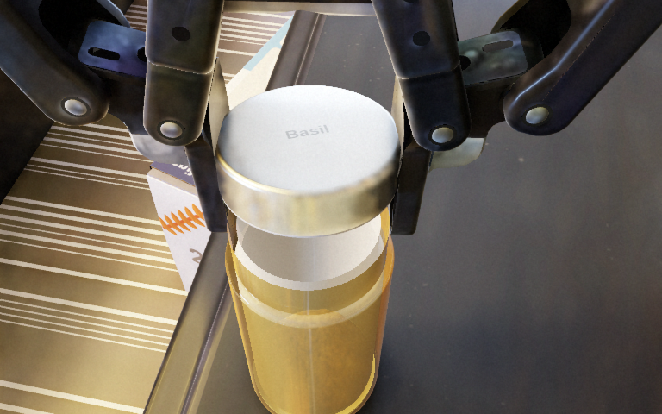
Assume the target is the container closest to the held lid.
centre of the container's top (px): (309, 246)
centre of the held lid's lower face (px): (308, 176)
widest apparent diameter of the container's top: 165 px
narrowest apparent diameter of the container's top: 136 px
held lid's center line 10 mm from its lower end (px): (307, 143)
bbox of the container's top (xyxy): [227, 184, 392, 320]
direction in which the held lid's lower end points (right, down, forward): [0.00, 0.75, 0.67]
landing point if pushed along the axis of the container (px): (309, 211)
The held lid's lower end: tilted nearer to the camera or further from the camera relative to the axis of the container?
nearer
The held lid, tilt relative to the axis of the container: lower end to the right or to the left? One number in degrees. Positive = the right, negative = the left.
0
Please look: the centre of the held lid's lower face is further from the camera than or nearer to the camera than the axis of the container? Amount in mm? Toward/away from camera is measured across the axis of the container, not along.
further, 11 mm
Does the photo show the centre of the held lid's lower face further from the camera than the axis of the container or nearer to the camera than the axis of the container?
further
